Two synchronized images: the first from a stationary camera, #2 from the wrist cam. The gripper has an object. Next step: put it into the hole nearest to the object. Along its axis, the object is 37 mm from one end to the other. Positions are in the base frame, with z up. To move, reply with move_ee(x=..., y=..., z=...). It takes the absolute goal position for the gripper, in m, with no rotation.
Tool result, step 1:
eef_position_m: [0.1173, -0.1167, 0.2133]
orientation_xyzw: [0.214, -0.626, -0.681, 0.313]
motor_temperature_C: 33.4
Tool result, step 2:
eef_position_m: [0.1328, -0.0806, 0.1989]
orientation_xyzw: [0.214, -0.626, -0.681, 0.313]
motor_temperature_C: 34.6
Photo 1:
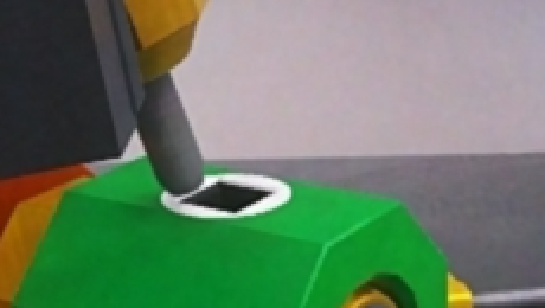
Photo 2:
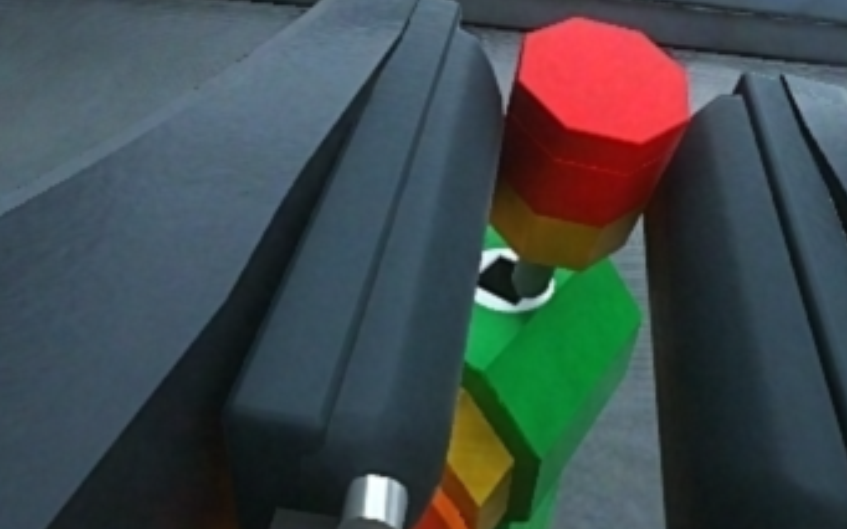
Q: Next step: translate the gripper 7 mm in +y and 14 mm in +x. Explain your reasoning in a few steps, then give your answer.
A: Now at [0.1328, -0.0806, 0.1989]
Move by [0.0140, 0.0070, 0.0000]
x: 0.1328 + 0.0140 = 0.1468
y: -0.0806 + 0.0070 = -0.0736
z: 0.1989 + 0.0000 = 0.1989
Answer: move_ee(x=0.1468, y=-0.0736, z=0.1989)
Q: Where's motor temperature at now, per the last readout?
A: 34.6 C
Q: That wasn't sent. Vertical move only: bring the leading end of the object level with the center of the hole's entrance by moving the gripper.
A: move_ee(x=0.1328, y=-0.0806, z=0.1973)
